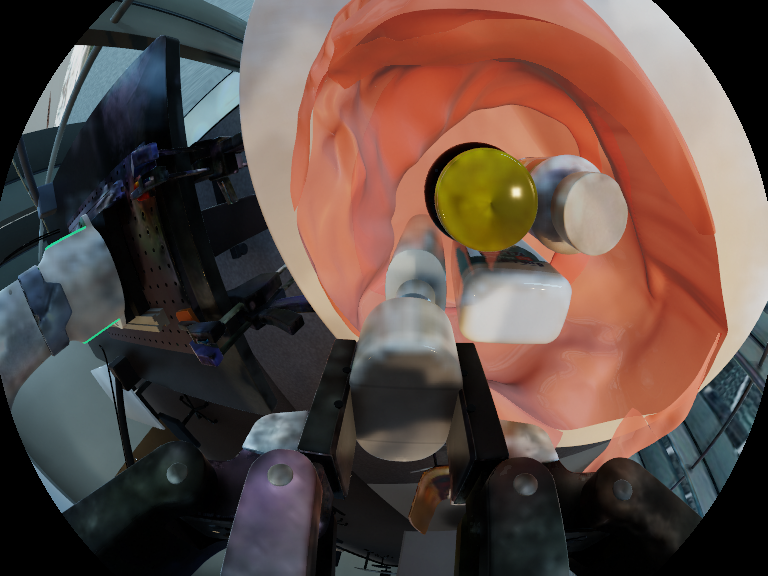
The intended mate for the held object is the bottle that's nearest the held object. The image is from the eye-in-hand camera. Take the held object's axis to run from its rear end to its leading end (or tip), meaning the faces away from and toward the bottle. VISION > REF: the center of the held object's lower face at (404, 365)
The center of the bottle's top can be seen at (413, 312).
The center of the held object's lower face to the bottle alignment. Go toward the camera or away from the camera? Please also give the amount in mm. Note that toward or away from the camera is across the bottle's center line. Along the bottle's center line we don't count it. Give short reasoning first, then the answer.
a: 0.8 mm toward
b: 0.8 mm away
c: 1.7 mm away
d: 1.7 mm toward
Leading end at (404, 365), bottle at (413, 312)
Gap along the axis ≈ 34.4 mm
Pushed straight on, it lands at (413, 309)
Its miss has a component of 3.5 px toward the camera
Scale that way ≈ 2.12 px/mm
Offset = 3.5 / 2.12 = 1.7 mm
Final answer: c
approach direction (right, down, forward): [0.16, -0.42, 0.89]
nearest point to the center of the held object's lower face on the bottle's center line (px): (404, 369)
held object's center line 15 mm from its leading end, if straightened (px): (398, 402)
